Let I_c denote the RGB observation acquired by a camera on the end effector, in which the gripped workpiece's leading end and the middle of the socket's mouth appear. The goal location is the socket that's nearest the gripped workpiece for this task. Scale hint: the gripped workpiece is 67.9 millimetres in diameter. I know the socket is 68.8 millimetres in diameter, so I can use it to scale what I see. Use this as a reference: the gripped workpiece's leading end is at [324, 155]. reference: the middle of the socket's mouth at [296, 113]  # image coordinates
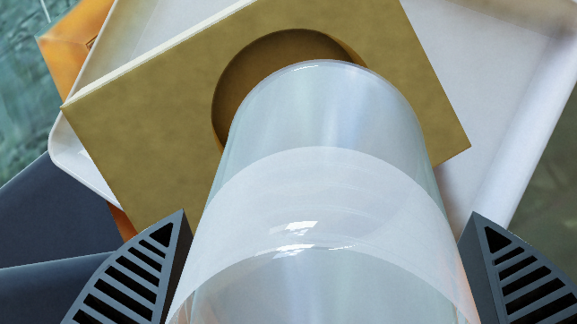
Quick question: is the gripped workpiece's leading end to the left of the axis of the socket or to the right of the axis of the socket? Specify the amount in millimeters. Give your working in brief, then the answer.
Leading end at [324, 155], socket at [296, 113]
Gap along the axis ≈ 35.1 mm
Pushed straight in, it lands at [305, 131]
Its miss has a component of 9.0 px to the right
Scale that way ≈ 2.44 px/mm
Offset = 9.0 / 2.44 = 3.7 mm
Final answer: right, 3.7 mm

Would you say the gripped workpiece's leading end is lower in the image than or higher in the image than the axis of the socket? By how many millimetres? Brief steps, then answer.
Leading end at [324, 155], socket at [296, 113]
Gap along the axis ≈ 35.1 mm
Pushed straight in, it lands at [305, 131]
Its miss has a component of 18.3 px toward the bottom of the picture
Scale that way ≈ 2.42 px/mm
Offset = 18.3 / 2.42 = 7.6 mm
Final answer: lower, 7.6 mm

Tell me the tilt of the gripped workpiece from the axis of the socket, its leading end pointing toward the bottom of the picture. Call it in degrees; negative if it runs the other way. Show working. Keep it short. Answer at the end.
Leading end at [324, 155]
50 mm back along its center line: [322, 212]
If it were straight, that would be at [365, 209]
The difference has a component of 2.9 px toward the bottom of the picture
At about 3.67 px/mm, that's 2.9 / 3.67 = 0.8 mm
Its back end leans asin(0.8 / 50) = 1° that way, so its leading end points toward the top of the picture
Final answer: -1

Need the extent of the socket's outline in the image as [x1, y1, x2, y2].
[211, 28, 379, 196]

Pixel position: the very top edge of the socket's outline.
[297, 28]

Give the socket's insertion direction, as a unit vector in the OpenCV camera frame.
[-0.10, -0.13, 0.99]

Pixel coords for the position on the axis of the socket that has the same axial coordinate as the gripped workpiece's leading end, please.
[314, 134]

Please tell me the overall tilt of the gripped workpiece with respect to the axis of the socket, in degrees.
13 degrees
